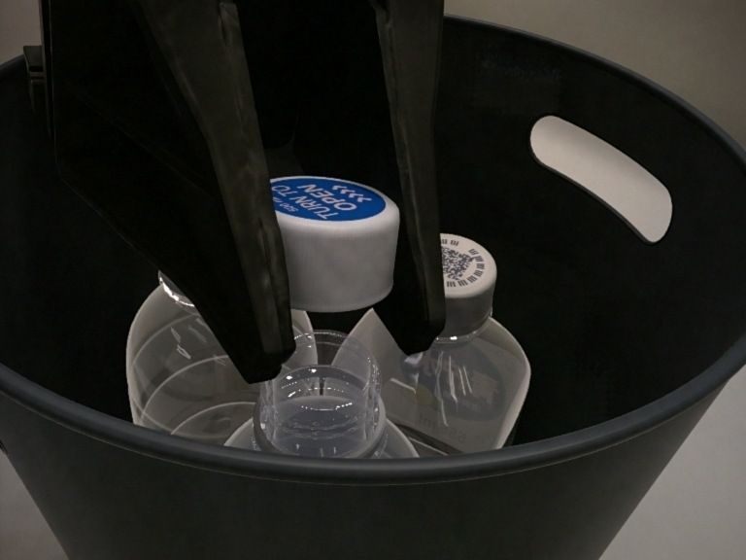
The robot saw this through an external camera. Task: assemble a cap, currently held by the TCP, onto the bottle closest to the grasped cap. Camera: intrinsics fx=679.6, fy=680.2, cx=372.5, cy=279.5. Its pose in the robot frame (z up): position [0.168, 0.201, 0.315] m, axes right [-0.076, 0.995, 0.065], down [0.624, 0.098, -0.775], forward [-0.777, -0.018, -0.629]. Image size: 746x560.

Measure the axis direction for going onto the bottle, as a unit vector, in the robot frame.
[0.00, 0.00, -1.00]

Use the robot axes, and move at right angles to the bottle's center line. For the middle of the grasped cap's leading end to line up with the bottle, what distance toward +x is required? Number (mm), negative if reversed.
1.7

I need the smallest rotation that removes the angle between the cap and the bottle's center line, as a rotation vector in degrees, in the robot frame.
[2, 14, 0]
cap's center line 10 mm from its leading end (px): x=319, y=229
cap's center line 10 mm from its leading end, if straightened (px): x=316, y=235

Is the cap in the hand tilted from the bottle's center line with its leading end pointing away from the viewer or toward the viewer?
toward

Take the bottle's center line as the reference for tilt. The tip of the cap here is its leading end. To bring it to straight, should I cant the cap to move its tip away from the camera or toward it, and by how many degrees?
Tip away from the camera, 14°
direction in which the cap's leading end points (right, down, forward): [-0.11, 0.90, 0.43]
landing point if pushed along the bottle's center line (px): x=314, y=360
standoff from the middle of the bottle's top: 24.3 mm
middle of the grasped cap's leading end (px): x=316, y=275
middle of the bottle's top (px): x=321, y=366
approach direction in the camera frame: [-0.06, 0.77, 0.63]

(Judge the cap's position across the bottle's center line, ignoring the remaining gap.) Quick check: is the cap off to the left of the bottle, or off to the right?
It's off to the left.

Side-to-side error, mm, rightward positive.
-1.5 mm

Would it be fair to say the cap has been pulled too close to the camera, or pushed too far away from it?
pushed

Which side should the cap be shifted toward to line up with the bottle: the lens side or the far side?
the lens side
